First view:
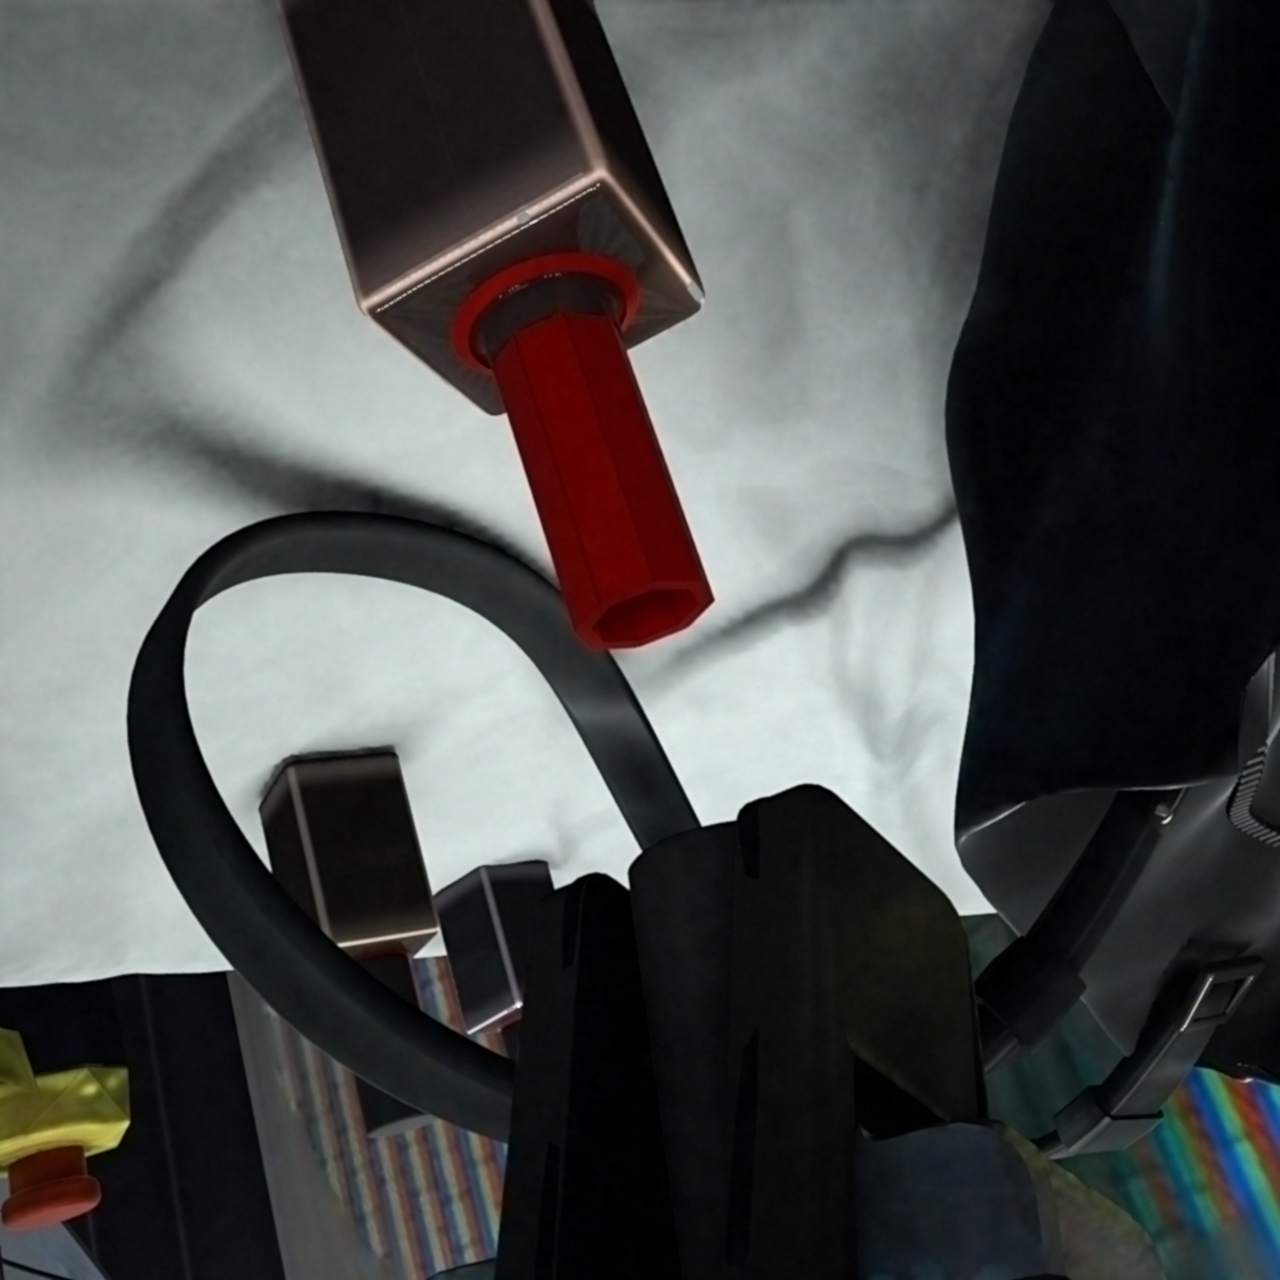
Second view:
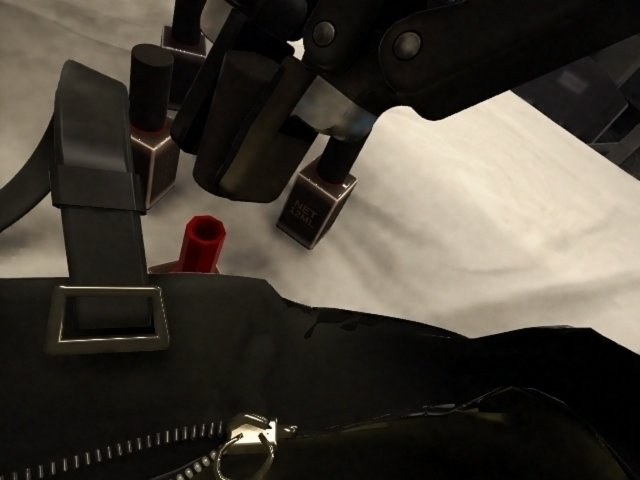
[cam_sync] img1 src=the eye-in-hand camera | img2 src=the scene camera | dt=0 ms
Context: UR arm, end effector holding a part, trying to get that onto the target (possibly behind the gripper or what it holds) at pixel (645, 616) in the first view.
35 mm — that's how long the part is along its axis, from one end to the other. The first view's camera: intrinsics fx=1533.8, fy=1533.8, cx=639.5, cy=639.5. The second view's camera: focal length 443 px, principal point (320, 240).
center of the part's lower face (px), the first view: (730, 856)
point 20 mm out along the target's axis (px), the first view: (716, 829)
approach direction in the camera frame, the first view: [-0.29, -0.87, 0.39]
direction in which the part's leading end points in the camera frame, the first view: [-0.13, -0.87, 0.47]
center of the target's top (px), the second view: (206, 229)
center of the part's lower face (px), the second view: (222, 180)
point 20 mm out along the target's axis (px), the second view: (218, 186)
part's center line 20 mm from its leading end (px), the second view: (242, 119)
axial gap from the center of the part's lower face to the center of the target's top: 23 mm
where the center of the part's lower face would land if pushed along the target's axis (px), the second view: (208, 230)
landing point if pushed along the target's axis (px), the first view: (648, 612)
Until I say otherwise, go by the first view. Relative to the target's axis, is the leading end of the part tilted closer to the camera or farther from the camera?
farther
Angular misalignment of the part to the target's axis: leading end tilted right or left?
right
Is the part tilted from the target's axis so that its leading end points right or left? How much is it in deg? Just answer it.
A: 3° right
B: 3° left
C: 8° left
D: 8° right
D
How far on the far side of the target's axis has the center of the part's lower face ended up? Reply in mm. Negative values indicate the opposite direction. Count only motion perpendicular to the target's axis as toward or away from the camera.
-1
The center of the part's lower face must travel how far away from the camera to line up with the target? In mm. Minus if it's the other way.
1
